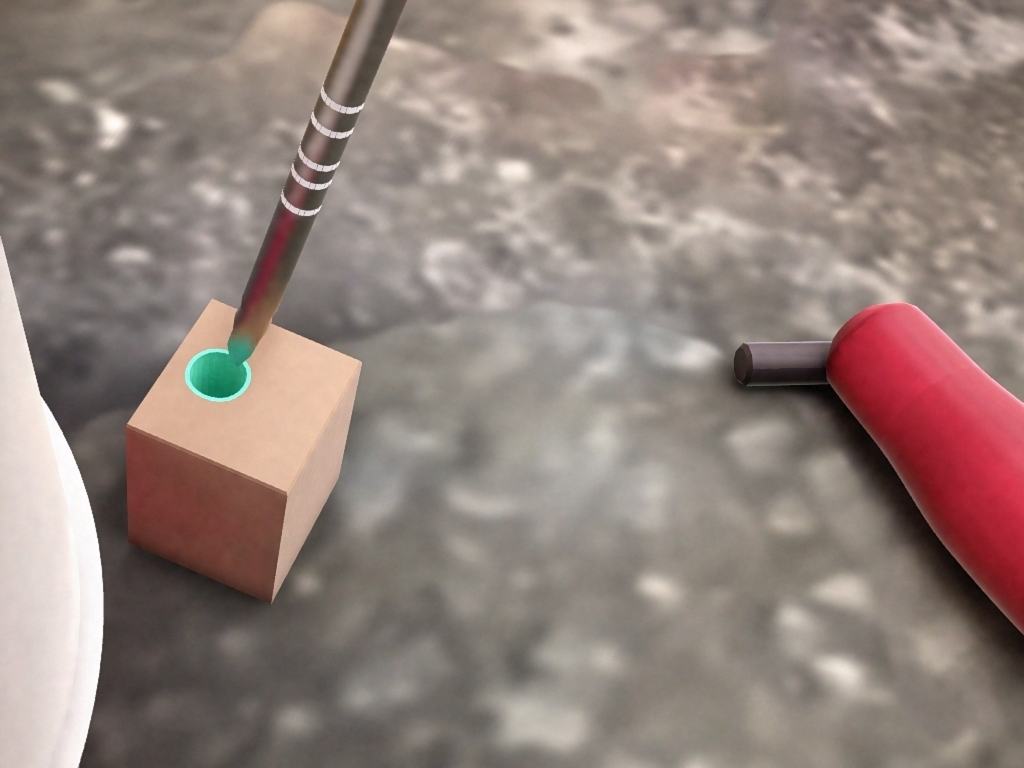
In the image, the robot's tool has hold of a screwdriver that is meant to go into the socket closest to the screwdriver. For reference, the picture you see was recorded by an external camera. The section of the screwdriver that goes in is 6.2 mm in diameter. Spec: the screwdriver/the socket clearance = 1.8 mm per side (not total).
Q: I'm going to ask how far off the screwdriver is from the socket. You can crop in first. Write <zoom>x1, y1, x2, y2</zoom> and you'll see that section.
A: <zoom>160, 300, 310, 450</zoom>
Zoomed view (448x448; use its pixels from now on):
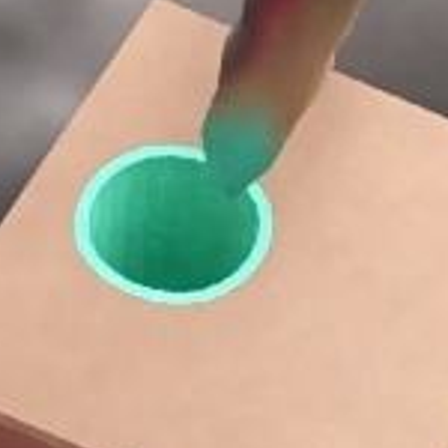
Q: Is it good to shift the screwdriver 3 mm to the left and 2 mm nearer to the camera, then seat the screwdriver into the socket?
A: Not yet. Swing the screwdriver's rear end 10 deg to the left, pivoting on its lower end. Then make that move, and guide it straight in.
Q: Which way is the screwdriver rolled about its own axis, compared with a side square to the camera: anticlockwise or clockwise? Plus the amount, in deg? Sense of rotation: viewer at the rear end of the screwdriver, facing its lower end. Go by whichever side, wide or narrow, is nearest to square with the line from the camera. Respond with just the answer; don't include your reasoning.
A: Clockwise, 7 deg
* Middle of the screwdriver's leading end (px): [224, 191]
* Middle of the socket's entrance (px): [174, 223]
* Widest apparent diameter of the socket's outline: 173 px
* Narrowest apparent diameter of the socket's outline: 136 px
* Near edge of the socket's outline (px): [168, 293]
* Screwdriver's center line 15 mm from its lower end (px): [285, 40]
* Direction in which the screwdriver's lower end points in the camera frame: [-0.38, 0.56, 0.74]
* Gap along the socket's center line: 1 mm
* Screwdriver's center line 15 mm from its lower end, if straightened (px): [237, 34]
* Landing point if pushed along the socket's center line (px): [224, 198]
